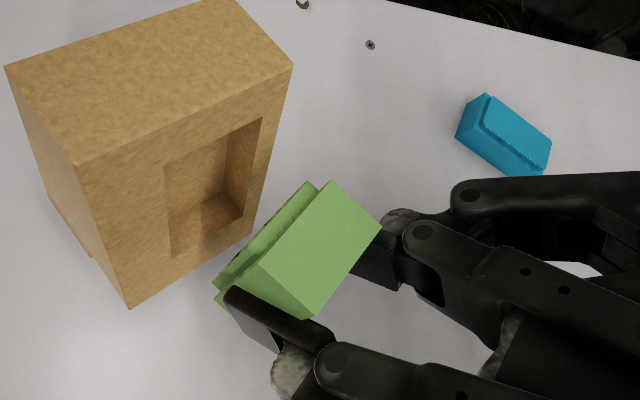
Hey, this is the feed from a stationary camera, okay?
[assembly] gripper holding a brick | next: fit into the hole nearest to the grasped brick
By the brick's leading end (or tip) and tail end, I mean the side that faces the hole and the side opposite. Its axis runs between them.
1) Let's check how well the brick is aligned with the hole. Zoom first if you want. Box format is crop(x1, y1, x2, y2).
crop(20, 20, 400, 400)
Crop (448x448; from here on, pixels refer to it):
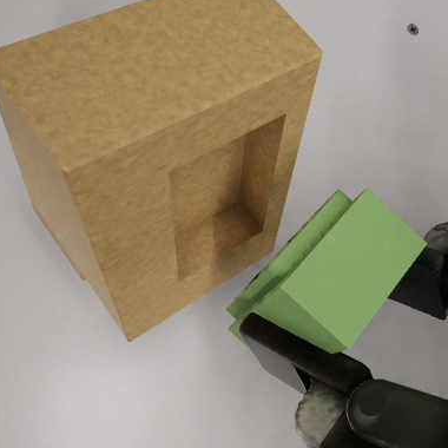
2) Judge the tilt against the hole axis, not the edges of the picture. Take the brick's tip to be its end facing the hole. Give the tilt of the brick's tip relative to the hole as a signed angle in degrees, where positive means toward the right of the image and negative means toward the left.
-9°
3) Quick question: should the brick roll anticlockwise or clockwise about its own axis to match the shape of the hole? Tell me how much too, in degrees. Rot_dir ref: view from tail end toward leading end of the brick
Clockwise, 1°
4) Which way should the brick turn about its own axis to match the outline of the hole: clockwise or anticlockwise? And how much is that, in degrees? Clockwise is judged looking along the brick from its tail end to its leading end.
Clockwise, 1°
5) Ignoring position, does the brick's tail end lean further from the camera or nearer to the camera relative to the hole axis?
Further
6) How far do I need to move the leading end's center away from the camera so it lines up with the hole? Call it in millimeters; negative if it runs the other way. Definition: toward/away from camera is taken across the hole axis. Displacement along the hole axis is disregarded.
4.5
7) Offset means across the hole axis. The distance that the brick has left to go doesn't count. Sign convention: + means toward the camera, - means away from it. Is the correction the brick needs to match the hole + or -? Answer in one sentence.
The correction is -.
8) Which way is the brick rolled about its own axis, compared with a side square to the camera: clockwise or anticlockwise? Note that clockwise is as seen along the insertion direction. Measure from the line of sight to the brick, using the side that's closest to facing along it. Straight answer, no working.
Clockwise
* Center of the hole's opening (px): [225, 208]
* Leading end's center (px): [275, 256]
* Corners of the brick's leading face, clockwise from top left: [342, 184], [268, 265], [223, 311], [279, 250]
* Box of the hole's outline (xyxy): [168, 113, 286, 282]
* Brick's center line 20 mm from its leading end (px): [330, 306]
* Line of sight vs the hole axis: 67°
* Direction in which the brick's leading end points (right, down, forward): [-0.73, -0.68, -0.06]
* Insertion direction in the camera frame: [-0.63, -0.73, 0.25]
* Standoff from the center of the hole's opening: 21.4 mm
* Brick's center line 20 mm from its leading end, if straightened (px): [321, 314]
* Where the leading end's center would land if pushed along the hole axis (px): [229, 197]
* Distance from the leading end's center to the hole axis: 5.1 mm
